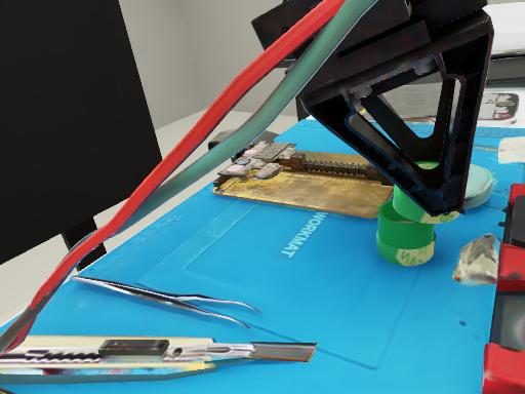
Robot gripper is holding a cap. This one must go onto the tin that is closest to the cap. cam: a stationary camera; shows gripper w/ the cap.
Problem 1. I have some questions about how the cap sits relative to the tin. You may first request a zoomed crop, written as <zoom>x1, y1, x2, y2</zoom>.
<zoom>320, 150, 480, 310</zoom>
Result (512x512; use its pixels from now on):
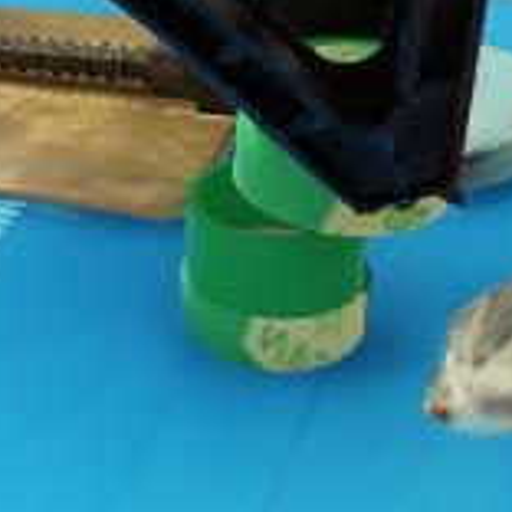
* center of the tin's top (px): [275, 194]
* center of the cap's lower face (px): [339, 180]
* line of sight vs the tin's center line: 60°
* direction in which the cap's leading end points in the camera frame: [0.09, 0.86, 0.50]
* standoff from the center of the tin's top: 3 mm
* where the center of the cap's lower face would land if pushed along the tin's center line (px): [338, 198]
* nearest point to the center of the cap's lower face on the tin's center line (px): [276, 175]
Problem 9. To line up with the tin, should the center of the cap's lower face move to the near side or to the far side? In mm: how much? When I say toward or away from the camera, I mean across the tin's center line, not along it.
far side, 1 mm
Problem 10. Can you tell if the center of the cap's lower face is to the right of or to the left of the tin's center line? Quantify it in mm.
right, 9 mm
